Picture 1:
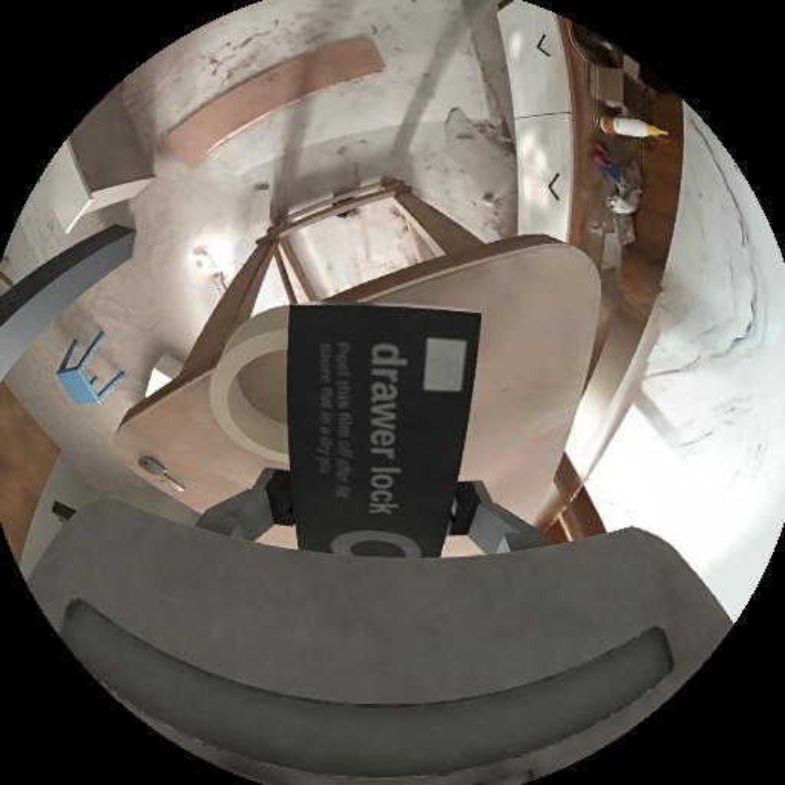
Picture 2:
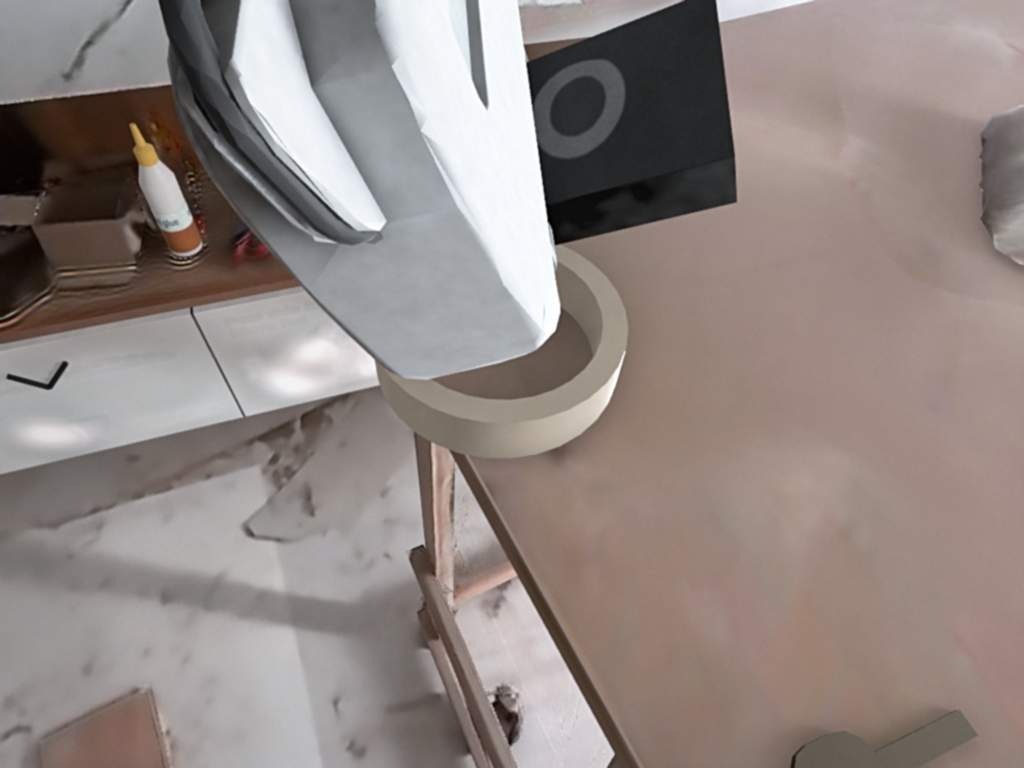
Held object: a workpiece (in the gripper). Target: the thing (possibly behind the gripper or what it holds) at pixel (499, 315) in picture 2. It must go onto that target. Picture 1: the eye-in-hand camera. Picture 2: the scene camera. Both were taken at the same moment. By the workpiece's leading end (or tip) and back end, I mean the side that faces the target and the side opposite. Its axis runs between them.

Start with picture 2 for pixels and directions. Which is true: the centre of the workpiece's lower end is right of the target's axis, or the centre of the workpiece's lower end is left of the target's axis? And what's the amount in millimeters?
Right, 5.2 mm

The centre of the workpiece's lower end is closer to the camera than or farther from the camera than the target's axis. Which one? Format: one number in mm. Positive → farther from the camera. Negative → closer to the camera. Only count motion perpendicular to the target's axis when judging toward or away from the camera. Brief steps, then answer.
Picture 2: leading end at (523, 184), target at (499, 315)
Picture 1: leading end at (368, 482), target at (302, 412)
Let g be the gap along the axis, d the offset away from picture 2's camera, and s the offset to the right in picture 2
s ≈ 5.2 mm
In picture 2 it looks 44.8 mm out along the axis: 0.68 g + 0.73 d - 0.01 s = 44.8
In picture 1 it looks 29.0 mm across the axis (right is positive): 1.0 d + 0.04 s = 29.0
Solving: g = 35.0 mm, d = 28.8 mm
So: 28.8

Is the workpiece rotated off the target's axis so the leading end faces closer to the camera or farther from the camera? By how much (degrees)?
Farther, 14°

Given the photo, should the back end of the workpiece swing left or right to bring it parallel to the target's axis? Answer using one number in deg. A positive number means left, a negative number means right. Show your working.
Leading end at (523, 184)
10 mm back along its center line: (514, 164)
If it were straight, that would be at (525, 159)
The difference has a component of 11.1 px left
At about 3.05 px/mm, that's 11.1 / 3.05 = 3.6 mm
Its back end leans asin(3.6 / 10) = 21° that way, so its leading end points right
So: -21
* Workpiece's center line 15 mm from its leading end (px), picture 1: (367, 505)
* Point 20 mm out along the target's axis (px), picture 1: (300, 446)
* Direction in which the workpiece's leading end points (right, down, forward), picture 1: [-0.03, -0.35, 0.94]
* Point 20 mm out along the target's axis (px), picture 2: (502, 274)
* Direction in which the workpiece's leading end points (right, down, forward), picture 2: [0.32, 0.40, 0.86]
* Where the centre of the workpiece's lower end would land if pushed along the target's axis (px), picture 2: (517, 261)
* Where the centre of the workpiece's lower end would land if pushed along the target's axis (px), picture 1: (359, 421)
